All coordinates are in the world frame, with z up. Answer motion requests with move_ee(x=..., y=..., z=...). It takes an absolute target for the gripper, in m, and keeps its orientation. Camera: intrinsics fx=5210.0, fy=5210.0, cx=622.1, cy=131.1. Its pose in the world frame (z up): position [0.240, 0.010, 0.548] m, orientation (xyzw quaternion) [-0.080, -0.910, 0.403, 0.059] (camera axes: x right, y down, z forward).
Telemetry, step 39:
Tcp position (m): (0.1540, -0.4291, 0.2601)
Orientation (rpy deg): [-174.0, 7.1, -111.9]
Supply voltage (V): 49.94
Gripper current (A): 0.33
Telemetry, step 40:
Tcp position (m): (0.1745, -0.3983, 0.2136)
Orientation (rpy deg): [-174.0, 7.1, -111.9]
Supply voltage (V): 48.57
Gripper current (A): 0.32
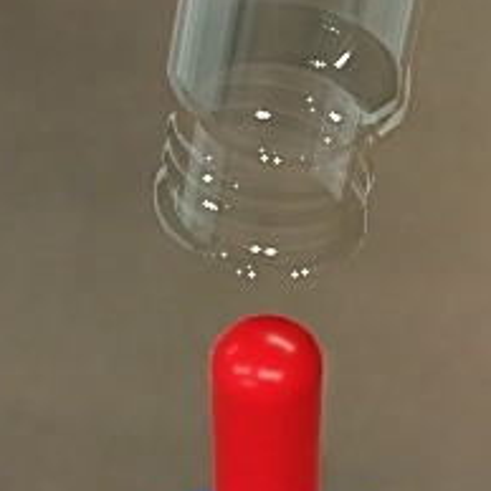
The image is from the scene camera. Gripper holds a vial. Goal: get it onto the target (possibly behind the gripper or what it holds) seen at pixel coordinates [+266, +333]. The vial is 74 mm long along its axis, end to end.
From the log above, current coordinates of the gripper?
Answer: (0.1745, -0.3983, 0.2136)

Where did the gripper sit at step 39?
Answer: (0.1540, -0.4291, 0.2601)

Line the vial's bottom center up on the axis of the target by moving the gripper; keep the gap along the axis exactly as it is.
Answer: move_ee(x=0.1727, y=-0.4055, z=0.2136)
